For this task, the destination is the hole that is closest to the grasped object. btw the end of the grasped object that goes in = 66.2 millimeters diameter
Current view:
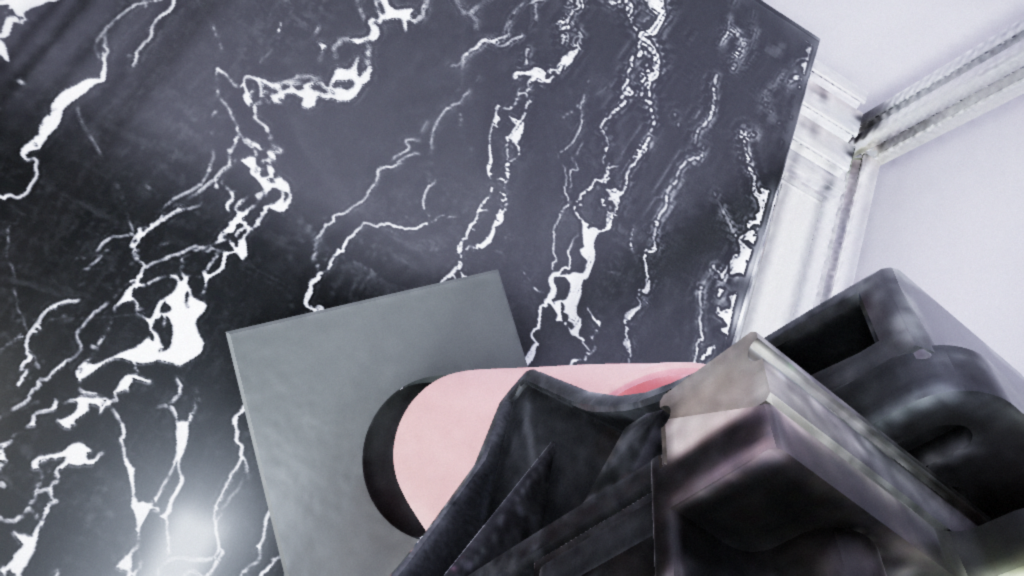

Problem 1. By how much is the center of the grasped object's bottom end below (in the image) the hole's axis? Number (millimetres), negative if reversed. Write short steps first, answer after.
Leading end at [467, 447], hole at [444, 456]
Gap along the axis ≈ 19.1 mm
Pushed straight in, it lands at [455, 448]
Its miss has a component of 7.6 px toward the top of the picture
Scale that way ≈ 2.47 px/mm
Offset = 7.6 / 2.47 = 3.1 mm
So: -3.1

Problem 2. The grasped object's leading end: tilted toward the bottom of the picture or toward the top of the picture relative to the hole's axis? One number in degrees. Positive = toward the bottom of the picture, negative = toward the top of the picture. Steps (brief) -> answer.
Leading end at [467, 447]
10 mm back along its center line: [477, 452]
If it were straight, that would be at [474, 446]
The difference has a component of 6.0 px toward the bottom of the picture
At about 2.7 px/mm, that's 6.0 / 2.7 = 2.2 mm
Its back end leans asin(2.2 / 10) = 13° that way, so its leading end points toward the top of the picture
So: -13

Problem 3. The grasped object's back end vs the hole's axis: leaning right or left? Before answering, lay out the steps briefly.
Leading end at [467, 447]
10 mm back along its center line: [477, 452]
If it were straight, that would be at [474, 446]
The difference has a component of 3.2 px right
At about 2.54 px/mm, that's 3.2 / 2.54 = 1.3 mm
Its back end leans asin(1.3 / 10) = 7° that way, so its leading end points left
So: Right

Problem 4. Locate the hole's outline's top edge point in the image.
[446, 375]

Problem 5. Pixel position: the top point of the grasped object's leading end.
[474, 370]

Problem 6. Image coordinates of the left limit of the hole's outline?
[362, 455]

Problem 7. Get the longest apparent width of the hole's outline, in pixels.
167 px

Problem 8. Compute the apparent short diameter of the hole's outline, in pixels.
158 px

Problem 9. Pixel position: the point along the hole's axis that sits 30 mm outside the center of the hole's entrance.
[463, 454]

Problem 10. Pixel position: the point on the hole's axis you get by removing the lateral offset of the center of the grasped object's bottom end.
[456, 455]

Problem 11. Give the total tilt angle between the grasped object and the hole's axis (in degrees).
15°
